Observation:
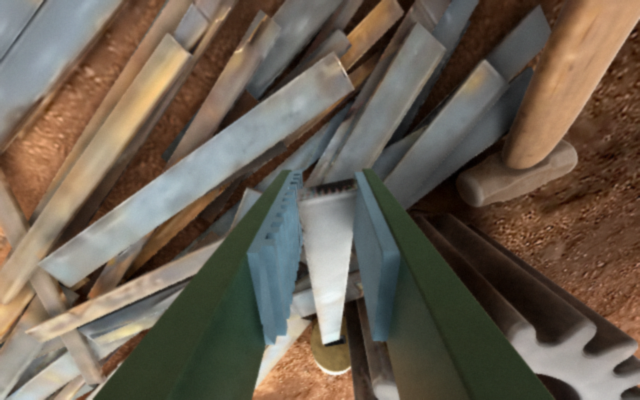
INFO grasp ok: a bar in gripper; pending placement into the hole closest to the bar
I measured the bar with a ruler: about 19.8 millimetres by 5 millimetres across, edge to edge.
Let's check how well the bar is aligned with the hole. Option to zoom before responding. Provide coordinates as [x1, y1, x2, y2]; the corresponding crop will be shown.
[290, 300, 390, 400]
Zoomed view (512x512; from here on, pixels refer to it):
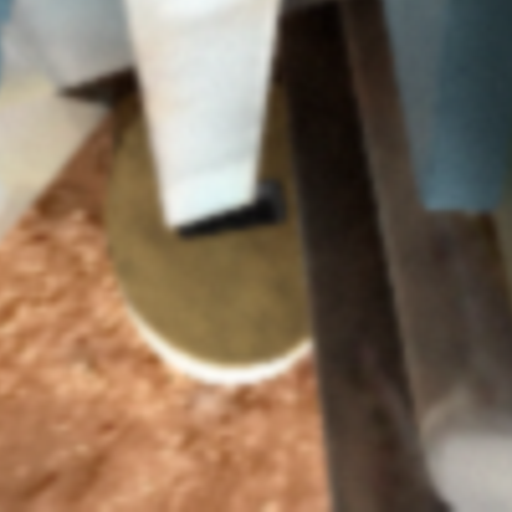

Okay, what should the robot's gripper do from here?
Twist the bar 7° clockwise, as seen from its tail end. Shift the bar 5.3 mm right. Then guide it straight in.

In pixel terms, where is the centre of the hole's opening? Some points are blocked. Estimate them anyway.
x=230, y=208

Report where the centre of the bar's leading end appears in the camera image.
x=207, y=202

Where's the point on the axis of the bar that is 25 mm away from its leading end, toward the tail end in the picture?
x=207, y=178

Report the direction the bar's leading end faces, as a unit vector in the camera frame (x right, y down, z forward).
[0.04, 0.67, 0.74]

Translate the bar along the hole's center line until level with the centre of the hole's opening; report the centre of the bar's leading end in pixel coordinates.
x=207, y=211
